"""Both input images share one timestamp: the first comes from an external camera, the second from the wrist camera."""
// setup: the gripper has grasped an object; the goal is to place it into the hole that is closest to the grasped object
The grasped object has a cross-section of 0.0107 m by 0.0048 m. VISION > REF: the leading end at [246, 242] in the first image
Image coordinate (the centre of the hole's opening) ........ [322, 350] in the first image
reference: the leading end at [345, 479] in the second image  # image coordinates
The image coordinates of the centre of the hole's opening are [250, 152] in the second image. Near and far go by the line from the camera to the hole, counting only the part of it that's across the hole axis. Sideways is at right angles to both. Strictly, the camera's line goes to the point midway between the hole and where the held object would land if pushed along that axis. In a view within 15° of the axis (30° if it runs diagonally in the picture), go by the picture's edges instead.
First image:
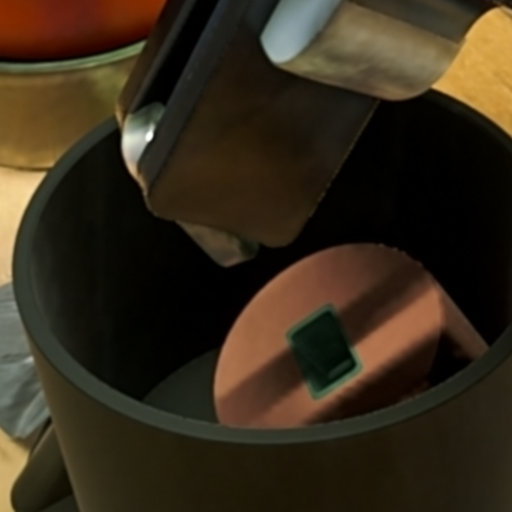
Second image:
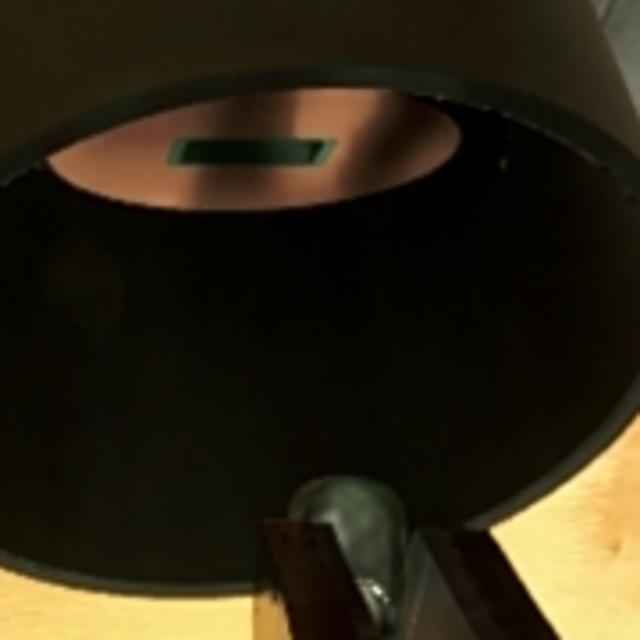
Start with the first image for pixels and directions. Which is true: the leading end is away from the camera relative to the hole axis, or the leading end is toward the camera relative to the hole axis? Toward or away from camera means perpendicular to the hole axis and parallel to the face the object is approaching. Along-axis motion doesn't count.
toward
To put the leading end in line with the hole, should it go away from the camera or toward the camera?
away
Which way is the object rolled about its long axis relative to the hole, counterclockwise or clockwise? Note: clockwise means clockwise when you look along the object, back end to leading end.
clockwise
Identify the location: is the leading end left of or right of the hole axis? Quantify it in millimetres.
right, 3 mm
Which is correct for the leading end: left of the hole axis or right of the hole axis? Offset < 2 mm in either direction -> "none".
right
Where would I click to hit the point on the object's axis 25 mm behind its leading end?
[141, 128]
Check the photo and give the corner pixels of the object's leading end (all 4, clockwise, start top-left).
[233, 223], [262, 212], [259, 263], [229, 273]
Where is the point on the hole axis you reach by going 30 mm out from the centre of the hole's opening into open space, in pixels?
[221, 245]
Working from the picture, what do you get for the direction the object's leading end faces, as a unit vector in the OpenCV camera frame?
[0.50, 0.58, 0.64]
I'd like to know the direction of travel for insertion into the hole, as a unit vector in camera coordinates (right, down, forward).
[0.51, 0.57, 0.65]
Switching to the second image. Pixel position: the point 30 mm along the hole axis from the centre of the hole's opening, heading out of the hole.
[257, 443]
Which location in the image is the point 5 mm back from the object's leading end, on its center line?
[346, 531]
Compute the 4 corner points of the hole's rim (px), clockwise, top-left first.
[186, 139], [327, 140], [311, 165], [177, 164]
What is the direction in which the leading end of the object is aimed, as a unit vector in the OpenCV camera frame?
[0.02, -0.98, 0.20]
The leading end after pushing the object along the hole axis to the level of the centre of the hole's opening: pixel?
[333, 138]
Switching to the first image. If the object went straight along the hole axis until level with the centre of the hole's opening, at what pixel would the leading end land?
[362, 366]
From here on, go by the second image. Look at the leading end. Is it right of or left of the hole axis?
right
